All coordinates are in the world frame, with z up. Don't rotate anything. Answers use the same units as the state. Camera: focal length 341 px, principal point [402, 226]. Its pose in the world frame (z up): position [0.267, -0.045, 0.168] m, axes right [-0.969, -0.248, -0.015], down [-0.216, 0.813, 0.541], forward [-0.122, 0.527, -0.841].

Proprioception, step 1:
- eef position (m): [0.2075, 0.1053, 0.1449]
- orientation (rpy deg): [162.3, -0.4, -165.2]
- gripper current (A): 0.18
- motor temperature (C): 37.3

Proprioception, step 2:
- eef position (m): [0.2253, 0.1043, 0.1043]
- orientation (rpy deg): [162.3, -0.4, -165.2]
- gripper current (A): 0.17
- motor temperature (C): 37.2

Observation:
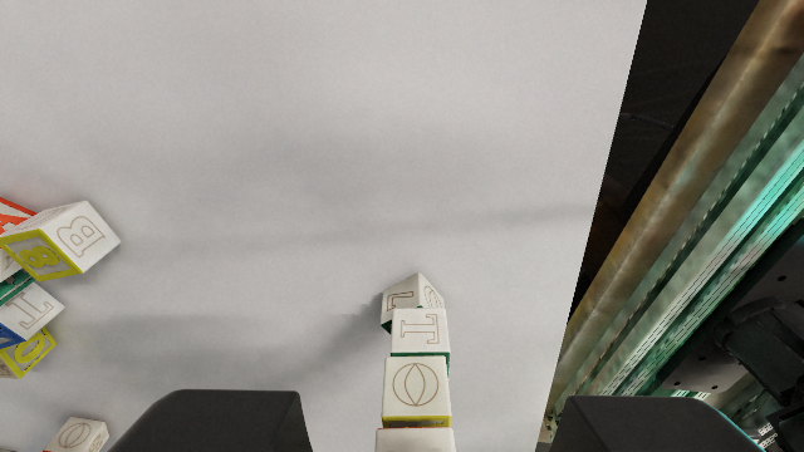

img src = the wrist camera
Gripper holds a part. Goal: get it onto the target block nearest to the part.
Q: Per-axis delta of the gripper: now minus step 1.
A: [0.0178, -0.0010, -0.0406]
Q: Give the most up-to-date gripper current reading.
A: 0.17 A
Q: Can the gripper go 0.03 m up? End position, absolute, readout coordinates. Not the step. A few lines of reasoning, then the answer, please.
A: Now at [0.2253, 0.1043, 0.1043]
Move by [0.0000, 0.0000, 0.0300]
x: 0.2253 + 0.0000 = 0.2253
y: 0.1043 + 0.0000 = 0.1043
z: 0.1043 + 0.0300 = 0.1343
Answer: [0.2253, 0.1043, 0.1343]
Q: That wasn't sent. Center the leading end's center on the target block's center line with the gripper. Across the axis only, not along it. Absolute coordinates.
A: [0.2235, 0.1115, 0.1043]
